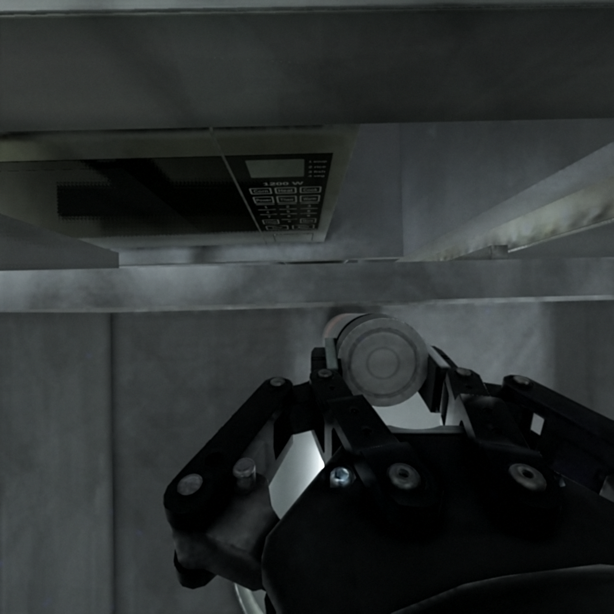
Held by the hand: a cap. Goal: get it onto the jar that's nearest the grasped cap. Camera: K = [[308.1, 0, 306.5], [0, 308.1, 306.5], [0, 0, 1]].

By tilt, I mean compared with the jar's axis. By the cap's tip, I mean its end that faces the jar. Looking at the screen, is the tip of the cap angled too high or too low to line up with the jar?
Too high
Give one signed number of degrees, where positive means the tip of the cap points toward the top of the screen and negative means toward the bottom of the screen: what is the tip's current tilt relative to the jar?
8
